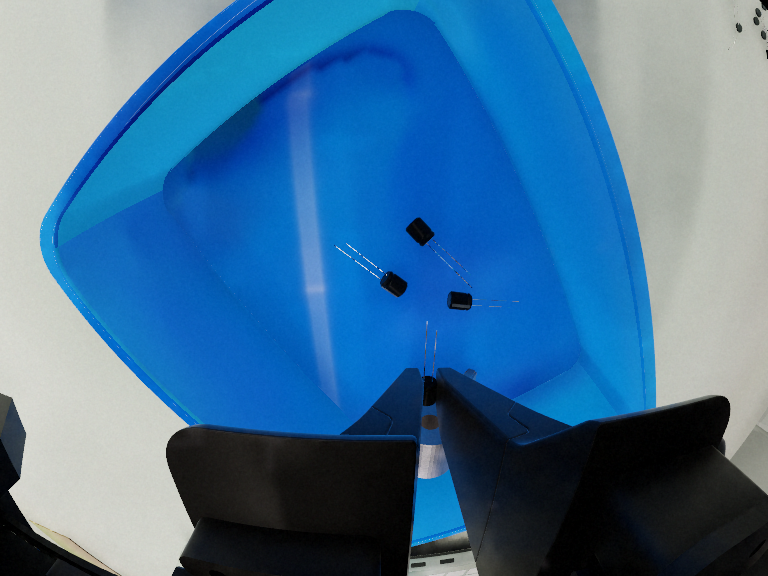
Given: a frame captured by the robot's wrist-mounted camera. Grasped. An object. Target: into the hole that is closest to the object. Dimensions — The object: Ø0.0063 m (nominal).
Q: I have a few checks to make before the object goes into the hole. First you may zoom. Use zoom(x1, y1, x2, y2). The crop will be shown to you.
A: zoom(340, 280, 530, 470)
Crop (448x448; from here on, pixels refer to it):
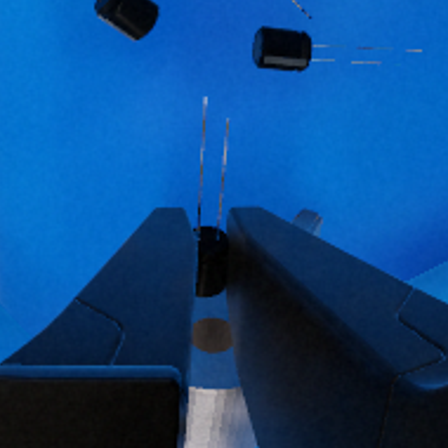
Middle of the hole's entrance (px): (213, 334)
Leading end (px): (203, 283)
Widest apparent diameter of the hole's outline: 49 px
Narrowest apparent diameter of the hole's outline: 35 px
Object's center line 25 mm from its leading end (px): (218, 128)
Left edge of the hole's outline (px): (188, 332)
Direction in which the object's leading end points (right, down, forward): [0.00, 0.89, 0.46]
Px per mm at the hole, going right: 6.7
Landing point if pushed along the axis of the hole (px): (194, 360)
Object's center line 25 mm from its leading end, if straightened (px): (218, 128)

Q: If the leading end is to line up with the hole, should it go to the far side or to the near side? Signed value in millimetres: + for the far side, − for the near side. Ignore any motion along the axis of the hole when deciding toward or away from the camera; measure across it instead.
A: 5.3

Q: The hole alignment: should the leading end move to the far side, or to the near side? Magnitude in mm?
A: Far side, 5.3 mm

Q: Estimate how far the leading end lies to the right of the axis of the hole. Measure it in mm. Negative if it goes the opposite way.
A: -2.2

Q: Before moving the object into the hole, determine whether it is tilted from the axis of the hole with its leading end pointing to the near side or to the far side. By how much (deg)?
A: 0°
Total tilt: 0°
